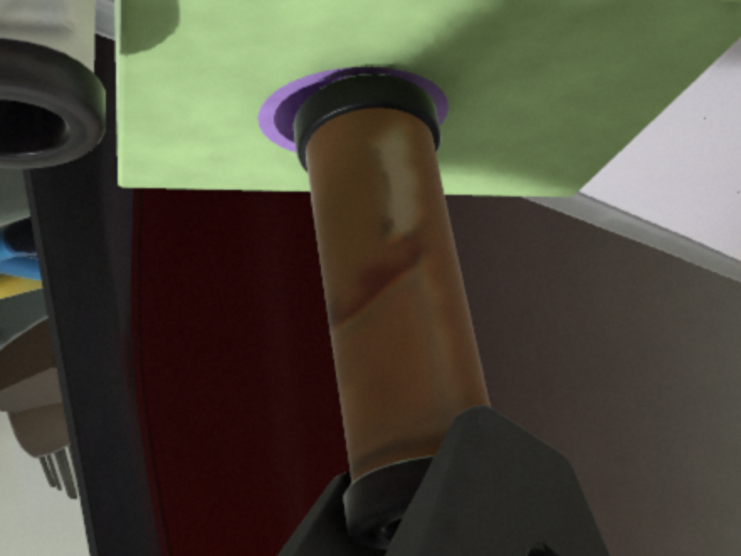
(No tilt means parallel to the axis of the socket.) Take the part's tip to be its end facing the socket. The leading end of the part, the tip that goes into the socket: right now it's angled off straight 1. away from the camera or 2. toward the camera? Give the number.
1
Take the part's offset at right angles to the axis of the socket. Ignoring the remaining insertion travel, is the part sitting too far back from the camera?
No.
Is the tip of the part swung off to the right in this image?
No.
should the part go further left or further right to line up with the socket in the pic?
further left
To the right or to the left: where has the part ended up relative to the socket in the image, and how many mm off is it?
To the right, 1.4 mm
